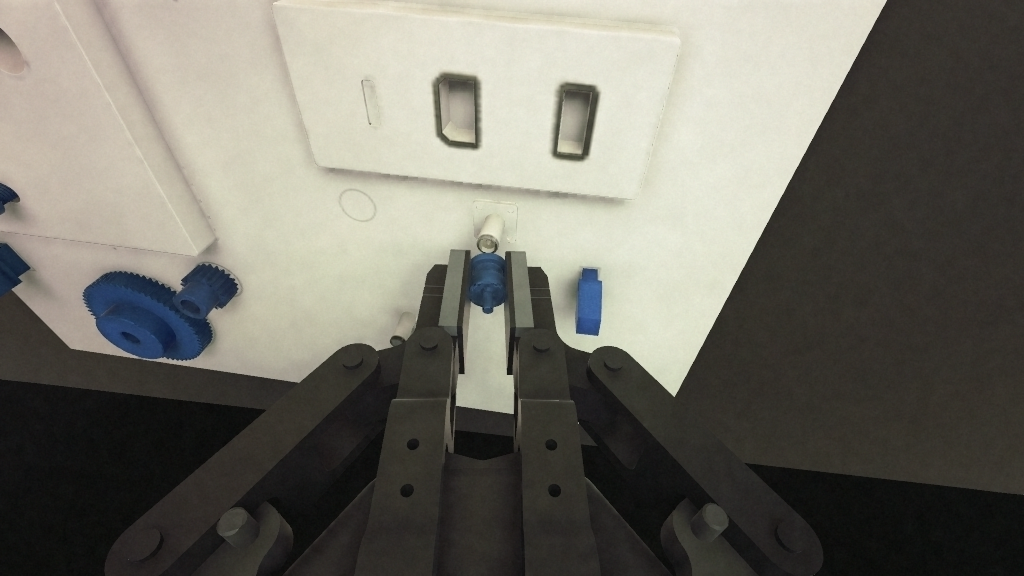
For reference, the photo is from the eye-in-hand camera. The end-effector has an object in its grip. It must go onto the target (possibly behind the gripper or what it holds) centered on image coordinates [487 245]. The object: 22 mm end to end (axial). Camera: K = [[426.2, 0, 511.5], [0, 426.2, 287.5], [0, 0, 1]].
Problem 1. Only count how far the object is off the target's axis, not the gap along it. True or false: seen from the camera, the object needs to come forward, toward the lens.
True
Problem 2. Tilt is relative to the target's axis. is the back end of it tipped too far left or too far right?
right
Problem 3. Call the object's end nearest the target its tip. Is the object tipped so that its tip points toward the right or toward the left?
Its tip points toward the left.
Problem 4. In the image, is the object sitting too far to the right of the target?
Yes
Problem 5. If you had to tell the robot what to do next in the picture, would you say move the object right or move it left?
I'd say move it left.
